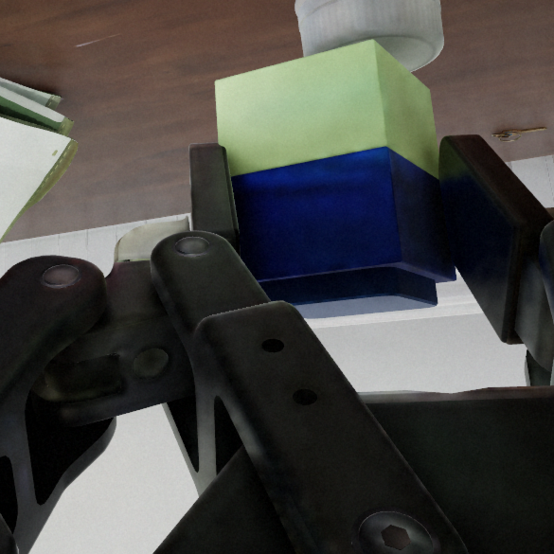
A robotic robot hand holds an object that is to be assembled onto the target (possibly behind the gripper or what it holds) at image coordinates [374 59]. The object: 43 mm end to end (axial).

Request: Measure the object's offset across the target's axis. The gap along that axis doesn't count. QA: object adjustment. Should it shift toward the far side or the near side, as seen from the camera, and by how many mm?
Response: Far side, 5.9 mm
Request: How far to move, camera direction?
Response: 5.9 mm away from the camera.
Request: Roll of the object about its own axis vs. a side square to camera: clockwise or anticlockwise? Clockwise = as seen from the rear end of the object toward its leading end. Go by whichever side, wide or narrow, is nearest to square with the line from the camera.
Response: Anticlockwise
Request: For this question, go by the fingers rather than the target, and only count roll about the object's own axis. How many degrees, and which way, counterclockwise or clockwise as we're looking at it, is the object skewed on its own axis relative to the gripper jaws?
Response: 32 degrees counterclockwise
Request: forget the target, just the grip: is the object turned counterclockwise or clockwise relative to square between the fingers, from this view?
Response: counterclockwise
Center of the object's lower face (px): (325, 84)
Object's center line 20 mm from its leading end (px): (335, 184)
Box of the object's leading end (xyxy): [213, 37, 430, 121]
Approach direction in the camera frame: [-0.05, -0.95, 0.31]
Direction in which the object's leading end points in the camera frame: [-0.04, -0.95, 0.32]
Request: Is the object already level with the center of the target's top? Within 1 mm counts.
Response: No
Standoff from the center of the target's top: 6.0 mm
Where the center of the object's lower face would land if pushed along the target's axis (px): (321, 55)
